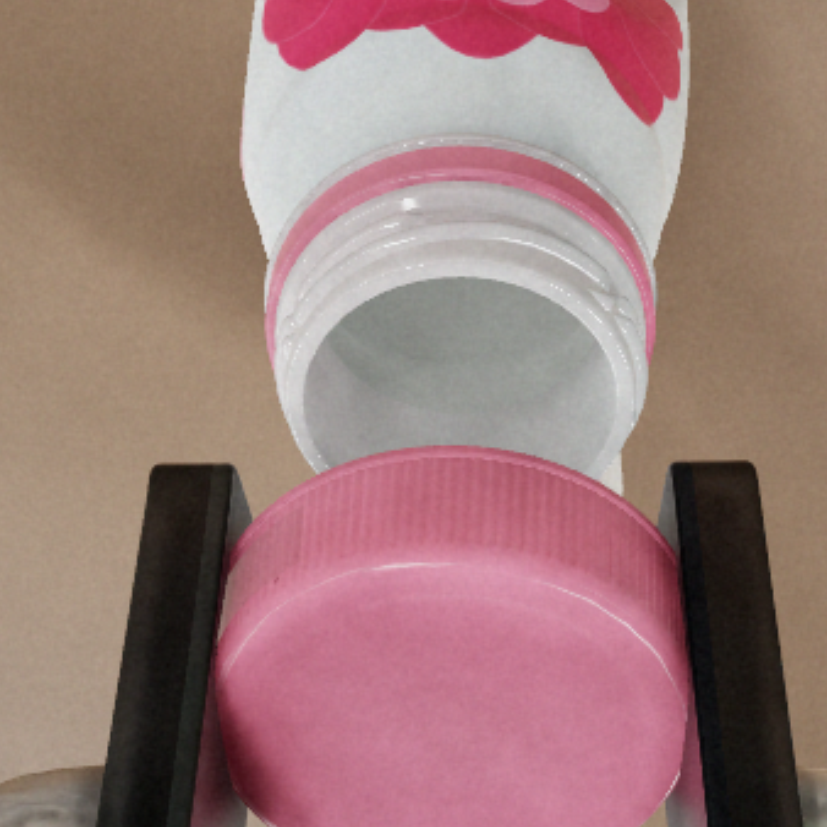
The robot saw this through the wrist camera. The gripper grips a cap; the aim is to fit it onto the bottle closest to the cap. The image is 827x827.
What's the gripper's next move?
Tilt the cap's rear end 4.6 degrees away from the viewer, pivoting on its leading end. Shift the cap 4 mm toward the viewer. Then slide it straight on.
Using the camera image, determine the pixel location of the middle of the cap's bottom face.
x=453, y=638
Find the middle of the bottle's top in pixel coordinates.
x=460, y=409
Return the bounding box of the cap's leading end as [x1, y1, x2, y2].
[213, 443, 694, 795]
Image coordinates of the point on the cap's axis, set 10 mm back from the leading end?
x=451, y=725
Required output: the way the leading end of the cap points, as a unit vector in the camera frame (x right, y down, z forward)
[0.01, -0.61, 0.79]
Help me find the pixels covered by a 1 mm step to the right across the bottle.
10.2
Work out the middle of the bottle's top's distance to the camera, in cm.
13.6 cm
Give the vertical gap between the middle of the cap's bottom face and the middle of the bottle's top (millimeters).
27 mm
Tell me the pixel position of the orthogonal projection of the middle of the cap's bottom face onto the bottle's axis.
x=459, y=610
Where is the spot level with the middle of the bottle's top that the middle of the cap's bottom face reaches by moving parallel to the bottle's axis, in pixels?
x=455, y=436
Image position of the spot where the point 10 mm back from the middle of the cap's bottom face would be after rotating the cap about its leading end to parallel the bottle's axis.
x=452, y=732
